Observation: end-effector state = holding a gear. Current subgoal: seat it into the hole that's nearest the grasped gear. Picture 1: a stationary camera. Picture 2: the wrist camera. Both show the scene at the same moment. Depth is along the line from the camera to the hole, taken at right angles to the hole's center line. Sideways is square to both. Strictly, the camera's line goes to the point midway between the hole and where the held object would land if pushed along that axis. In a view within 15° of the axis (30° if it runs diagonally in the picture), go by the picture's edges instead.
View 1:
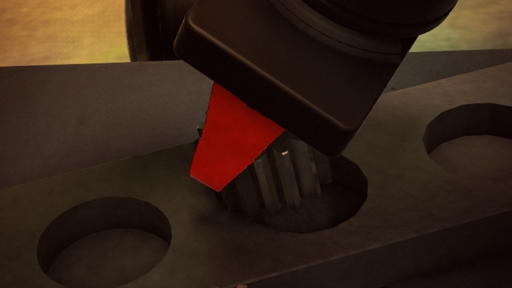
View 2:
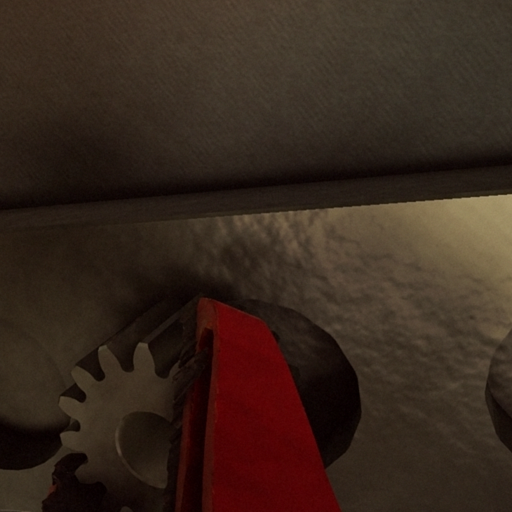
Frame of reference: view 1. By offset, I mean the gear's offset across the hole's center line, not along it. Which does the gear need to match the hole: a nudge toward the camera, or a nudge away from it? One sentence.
It needs a nudge toward the camera.
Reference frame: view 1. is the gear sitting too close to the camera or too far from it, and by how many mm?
too far from the camera, 2.4 mm
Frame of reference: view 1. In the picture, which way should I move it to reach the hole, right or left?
right
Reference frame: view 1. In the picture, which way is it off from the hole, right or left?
left
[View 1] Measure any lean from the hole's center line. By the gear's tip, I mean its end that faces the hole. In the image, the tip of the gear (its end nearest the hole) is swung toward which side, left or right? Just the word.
right
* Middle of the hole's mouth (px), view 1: (302, 188)
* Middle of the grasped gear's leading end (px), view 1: (273, 177)
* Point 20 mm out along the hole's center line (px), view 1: (299, 142)
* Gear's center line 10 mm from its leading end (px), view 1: (268, 155)
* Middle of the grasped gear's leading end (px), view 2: (211, 384)
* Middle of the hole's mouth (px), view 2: (256, 394)
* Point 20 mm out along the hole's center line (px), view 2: (231, 449)
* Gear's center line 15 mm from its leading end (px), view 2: (178, 421)
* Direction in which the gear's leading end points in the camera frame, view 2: [0.39, -0.28, 0.87]
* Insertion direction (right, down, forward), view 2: [0.27, -0.31, 0.91]
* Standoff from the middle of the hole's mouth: 4.1 mm
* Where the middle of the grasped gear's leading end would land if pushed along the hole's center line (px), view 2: (216, 374)
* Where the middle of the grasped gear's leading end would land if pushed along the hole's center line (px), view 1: (274, 186)
